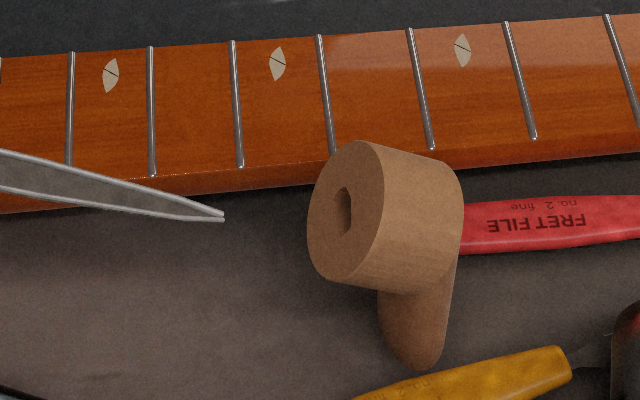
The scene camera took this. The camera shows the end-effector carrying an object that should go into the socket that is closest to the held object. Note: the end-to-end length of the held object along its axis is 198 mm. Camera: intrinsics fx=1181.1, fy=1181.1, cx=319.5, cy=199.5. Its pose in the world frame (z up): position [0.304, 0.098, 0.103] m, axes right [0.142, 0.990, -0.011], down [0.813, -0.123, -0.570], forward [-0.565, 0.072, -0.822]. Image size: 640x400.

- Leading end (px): (223, 217)
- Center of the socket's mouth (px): (343, 209)
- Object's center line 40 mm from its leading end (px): (53, 179)
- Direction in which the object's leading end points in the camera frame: [0.81, 0.20, 0.56]
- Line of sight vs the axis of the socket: 59°
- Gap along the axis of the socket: 32.1 mm
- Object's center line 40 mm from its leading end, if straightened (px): (48, 179)
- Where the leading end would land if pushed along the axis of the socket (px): (345, 243)

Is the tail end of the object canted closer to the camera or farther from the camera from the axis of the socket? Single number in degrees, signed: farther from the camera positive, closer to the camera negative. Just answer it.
-4

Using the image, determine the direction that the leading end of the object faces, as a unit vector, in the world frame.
[-0.04, 0.81, -0.58]

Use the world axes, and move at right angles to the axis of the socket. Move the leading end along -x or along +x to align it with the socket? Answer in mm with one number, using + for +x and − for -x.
-8.4

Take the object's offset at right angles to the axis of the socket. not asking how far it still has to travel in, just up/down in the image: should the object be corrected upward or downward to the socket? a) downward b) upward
b

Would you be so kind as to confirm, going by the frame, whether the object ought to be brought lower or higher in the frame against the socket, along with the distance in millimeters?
Higher, 7.6 mm

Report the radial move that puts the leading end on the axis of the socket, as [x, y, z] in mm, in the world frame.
[-8.4, 0.9, 1.5]

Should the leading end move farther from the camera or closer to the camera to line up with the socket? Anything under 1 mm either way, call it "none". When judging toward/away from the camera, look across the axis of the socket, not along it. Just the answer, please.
Farther
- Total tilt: 4°
